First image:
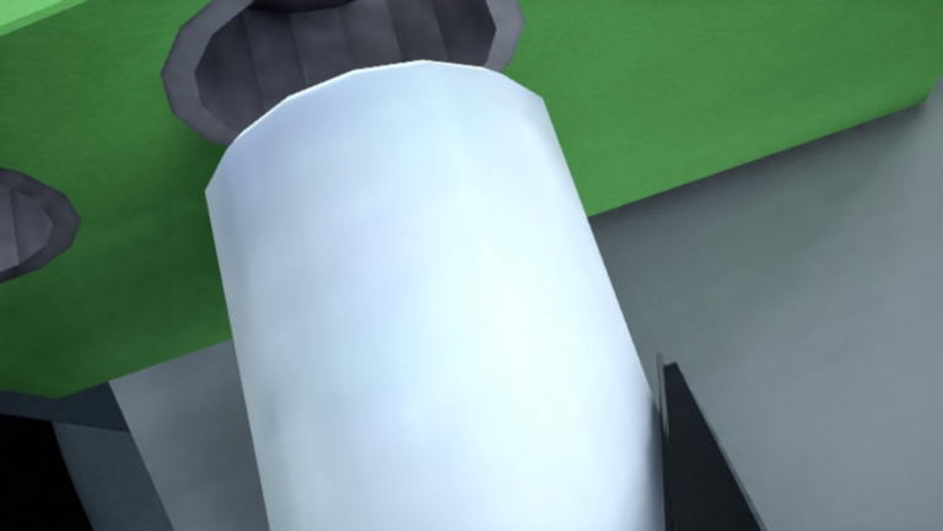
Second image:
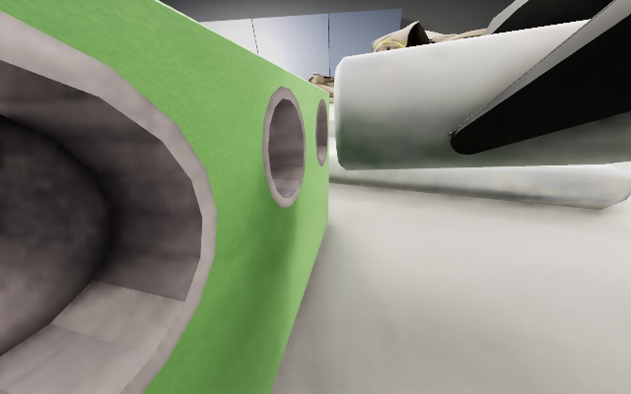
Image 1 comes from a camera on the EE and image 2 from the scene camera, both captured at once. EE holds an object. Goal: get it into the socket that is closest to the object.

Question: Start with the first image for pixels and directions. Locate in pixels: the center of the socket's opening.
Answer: (350, 66)

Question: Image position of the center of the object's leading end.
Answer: (380, 158)

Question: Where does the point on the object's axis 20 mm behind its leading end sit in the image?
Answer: (430, 335)

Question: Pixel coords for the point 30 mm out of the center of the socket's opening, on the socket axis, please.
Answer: (411, 295)

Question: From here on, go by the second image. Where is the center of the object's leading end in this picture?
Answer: (339, 120)

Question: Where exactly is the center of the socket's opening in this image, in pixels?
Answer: (290, 151)

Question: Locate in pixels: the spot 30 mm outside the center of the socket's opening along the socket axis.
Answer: (370, 153)

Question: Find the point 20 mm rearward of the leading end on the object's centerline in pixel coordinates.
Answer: (399, 115)

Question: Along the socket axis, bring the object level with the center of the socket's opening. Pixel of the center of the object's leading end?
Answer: (290, 120)

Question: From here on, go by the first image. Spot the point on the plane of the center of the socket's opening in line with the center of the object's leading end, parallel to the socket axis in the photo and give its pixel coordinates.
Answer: (340, 10)

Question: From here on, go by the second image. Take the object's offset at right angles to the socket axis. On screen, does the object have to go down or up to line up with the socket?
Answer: Down

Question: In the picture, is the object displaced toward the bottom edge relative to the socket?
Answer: No

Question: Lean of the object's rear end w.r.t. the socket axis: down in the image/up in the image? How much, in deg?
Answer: 3.7° up

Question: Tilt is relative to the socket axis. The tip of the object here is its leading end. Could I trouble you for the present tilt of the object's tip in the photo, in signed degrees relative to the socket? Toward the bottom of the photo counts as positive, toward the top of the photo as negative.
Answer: +3.7°
